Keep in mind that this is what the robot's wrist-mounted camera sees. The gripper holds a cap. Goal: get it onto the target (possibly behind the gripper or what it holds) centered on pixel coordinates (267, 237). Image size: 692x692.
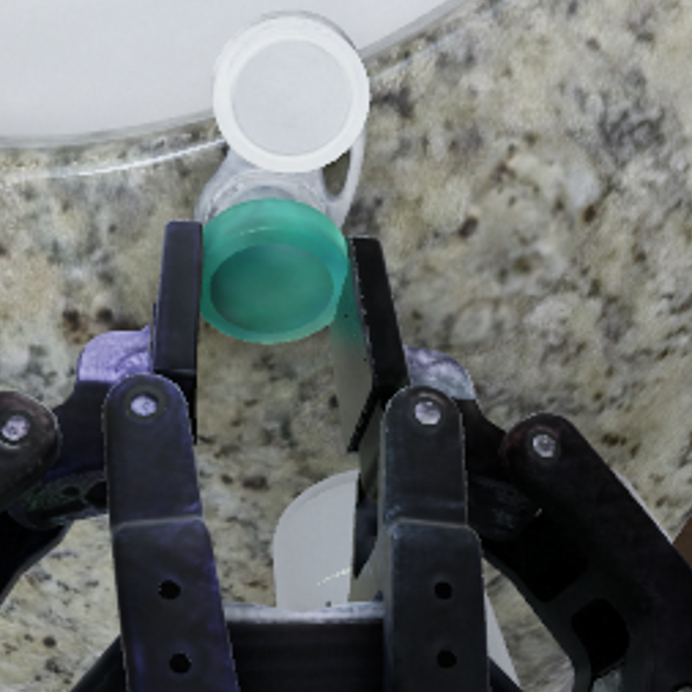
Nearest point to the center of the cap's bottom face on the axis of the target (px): (270,259)
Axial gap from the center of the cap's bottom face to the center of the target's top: 11 mm

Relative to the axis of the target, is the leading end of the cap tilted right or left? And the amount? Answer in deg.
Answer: 2° right
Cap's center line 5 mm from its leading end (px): (270,276)

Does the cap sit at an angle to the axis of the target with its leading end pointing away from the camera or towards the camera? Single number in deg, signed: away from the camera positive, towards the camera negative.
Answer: -16

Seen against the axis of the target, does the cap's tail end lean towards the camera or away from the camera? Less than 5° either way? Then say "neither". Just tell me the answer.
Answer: Away
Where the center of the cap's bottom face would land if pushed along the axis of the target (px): (267,237)
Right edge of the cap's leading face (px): (347,253)
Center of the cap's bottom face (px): (269,259)
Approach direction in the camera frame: [-0.09, -0.44, 0.89]
